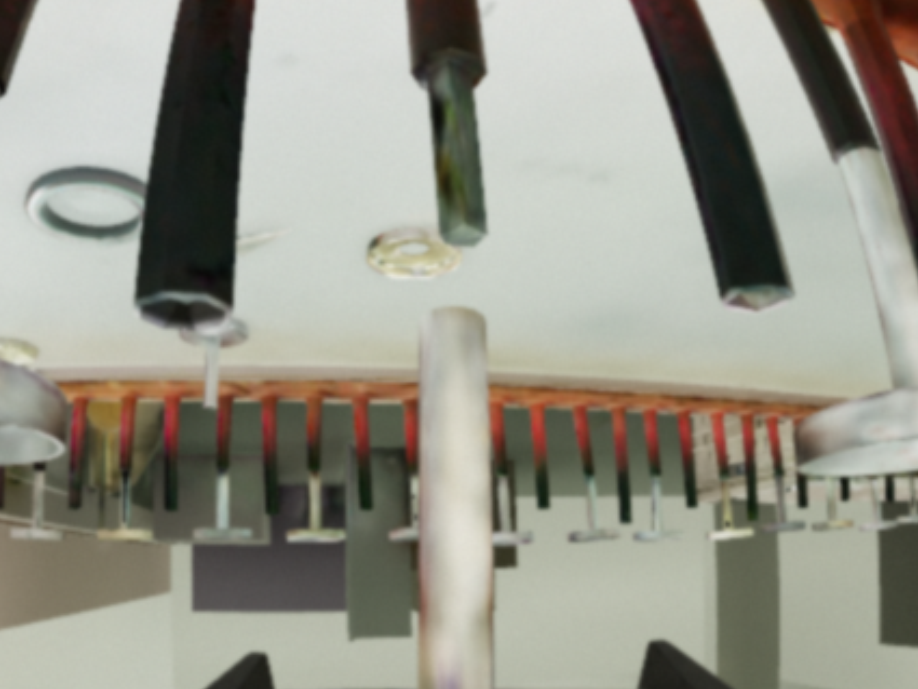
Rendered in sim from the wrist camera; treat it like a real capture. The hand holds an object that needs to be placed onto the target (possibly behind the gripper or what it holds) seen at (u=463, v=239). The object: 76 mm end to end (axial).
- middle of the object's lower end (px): (452,322)
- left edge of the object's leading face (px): (418,323)
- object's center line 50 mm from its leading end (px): (455,597)
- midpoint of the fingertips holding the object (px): (456,678)
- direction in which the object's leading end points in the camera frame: [0.00, -0.97, 0.26]
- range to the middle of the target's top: 12.9 cm
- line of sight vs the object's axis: 62°
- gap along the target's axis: 15 mm
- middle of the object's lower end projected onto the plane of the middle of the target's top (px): (449,250)
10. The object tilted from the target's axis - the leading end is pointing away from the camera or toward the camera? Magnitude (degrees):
away, 8°
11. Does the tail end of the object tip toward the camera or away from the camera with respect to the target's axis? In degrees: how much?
toward, 8°
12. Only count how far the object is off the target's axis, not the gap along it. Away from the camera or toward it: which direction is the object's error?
Away from the camera.
